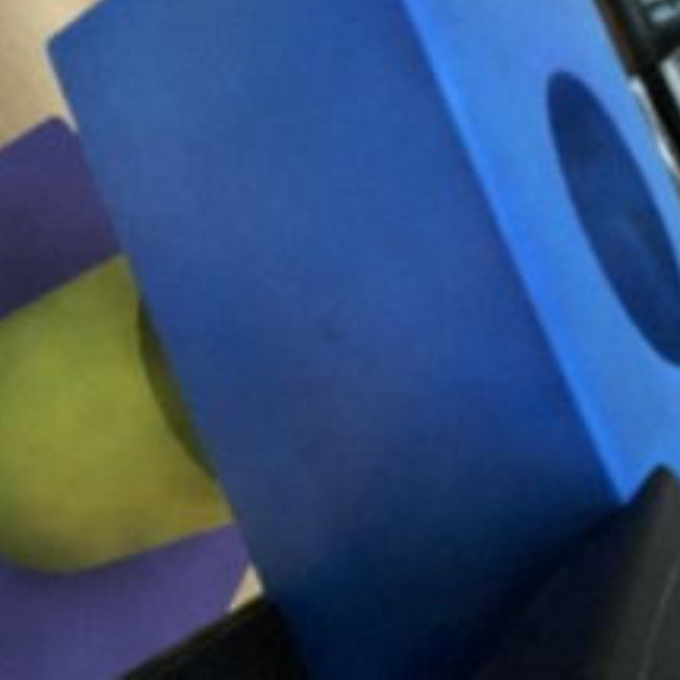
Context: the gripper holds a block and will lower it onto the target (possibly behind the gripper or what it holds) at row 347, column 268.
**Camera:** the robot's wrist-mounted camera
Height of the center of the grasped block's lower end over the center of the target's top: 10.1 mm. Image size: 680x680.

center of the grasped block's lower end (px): (389, 312)
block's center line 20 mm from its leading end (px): (512, 260)
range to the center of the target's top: 10.3 cm
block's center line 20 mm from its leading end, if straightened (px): (511, 259)
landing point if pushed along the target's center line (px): (334, 335)

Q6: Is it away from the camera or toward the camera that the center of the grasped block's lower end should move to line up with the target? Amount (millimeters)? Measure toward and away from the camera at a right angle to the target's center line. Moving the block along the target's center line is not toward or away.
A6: 13.5 mm toward

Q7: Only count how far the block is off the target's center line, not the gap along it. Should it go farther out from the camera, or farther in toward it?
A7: Farther in toward the camera, 13.5 mm.

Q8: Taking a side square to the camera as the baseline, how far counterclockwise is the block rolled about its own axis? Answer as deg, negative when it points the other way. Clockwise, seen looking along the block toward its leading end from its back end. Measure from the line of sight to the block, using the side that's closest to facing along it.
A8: 1.4
